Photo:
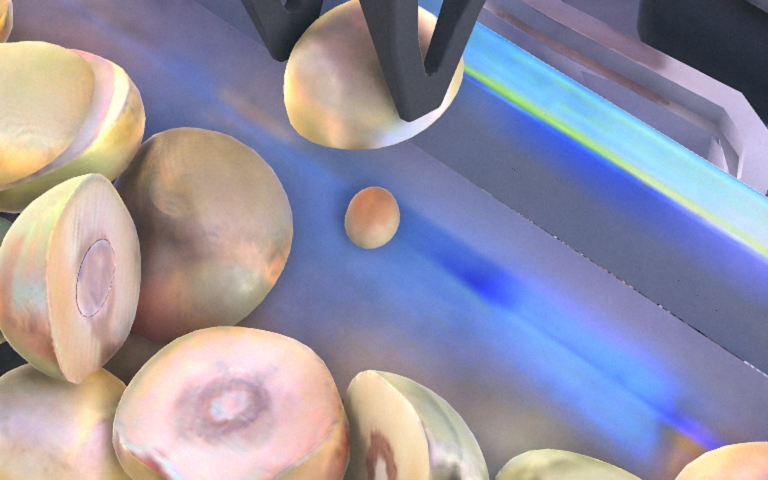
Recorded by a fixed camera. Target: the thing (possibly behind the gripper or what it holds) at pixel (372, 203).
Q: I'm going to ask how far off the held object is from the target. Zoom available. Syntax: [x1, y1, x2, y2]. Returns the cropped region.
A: [200, 0, 540, 340]
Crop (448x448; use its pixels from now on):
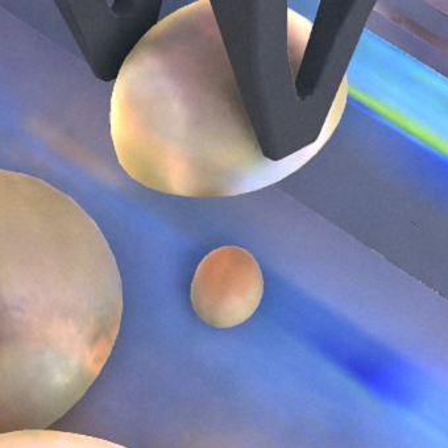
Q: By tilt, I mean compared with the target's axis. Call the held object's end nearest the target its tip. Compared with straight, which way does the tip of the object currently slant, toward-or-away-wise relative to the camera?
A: Toward the camera
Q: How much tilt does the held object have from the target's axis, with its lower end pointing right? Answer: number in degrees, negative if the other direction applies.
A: 14
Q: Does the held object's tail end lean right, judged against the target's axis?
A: No
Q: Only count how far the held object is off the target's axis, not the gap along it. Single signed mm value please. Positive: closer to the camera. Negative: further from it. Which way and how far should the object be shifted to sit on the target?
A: 5
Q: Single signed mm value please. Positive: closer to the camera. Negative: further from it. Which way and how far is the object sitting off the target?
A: -5
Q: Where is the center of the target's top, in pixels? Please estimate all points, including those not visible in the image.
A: (226, 267)
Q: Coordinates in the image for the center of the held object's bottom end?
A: (230, 112)
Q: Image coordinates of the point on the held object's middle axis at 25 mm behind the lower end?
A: (202, 33)
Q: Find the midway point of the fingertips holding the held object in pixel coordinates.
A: (204, 110)
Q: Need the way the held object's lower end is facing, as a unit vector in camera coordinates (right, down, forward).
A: [0.24, 0.65, 0.72]
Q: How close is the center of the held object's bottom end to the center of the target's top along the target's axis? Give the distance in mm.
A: 52 mm
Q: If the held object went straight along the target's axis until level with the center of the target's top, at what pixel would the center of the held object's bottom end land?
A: (232, 251)
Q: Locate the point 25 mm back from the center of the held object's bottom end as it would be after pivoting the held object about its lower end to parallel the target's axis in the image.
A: (229, 38)
